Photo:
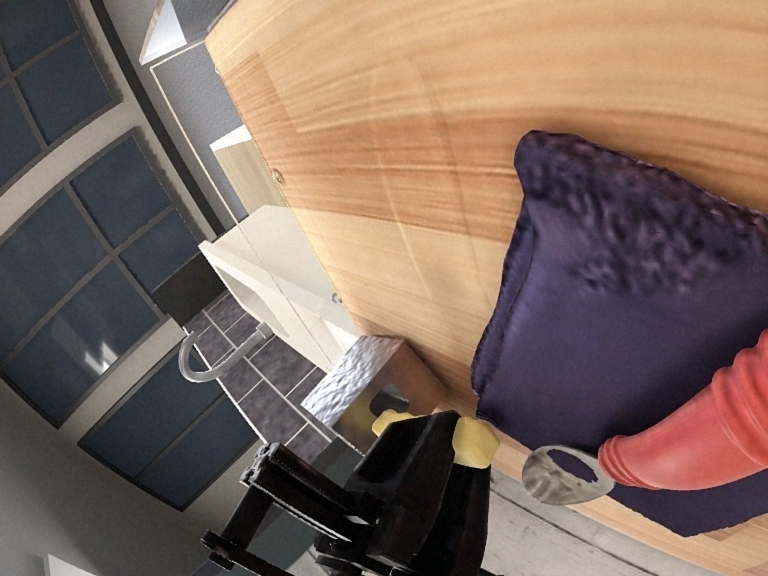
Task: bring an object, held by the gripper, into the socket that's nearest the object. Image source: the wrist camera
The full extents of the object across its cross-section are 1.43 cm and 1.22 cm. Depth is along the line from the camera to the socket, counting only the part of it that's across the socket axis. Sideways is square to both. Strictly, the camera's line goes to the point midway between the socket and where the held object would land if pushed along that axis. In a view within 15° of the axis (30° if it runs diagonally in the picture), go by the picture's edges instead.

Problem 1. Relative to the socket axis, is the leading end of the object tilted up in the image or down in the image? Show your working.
Leading end at x=386, y=427
50 mm back along its center line: x=477, y=443
If it were straight, that would be at x=469, y=468
The difference has a component of 26.3 px up in the image
At about 3.3 px/mm, that's 26.3 / 3.3 = 8.0 mm
Its rear end leans asin(8.0 / 50) = 9° that way, so its leading end points down in the image
Final answer: Down

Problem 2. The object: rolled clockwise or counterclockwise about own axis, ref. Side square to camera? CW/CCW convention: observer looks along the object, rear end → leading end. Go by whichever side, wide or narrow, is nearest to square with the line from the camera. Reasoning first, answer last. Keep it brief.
Across its leading end, its midline runs from x=378, y=438 to x=394, y=417
Square to the camera, that would run from x=383, y=440 to x=389, y=414
So it's rolled about 28° clockwise
Final answer: Clockwise

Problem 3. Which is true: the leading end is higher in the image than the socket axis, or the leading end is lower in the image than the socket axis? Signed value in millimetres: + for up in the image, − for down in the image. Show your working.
Leading end at x=386, y=427, socket at x=389, y=405
Gap along the axis ≈ 3.3 mm
Pushed straight in, it lands at x=382, y=425
Its miss has a component of 20.9 px down in the image
Scale that way ≈ 2.38 px/mm
Offset = 20.9 / 2.38 = 8.8 mm
Final answer: -8.8
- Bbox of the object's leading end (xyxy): [370, 409, 402, 444]
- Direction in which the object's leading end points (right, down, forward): [-0.54, 0.20, 0.82]
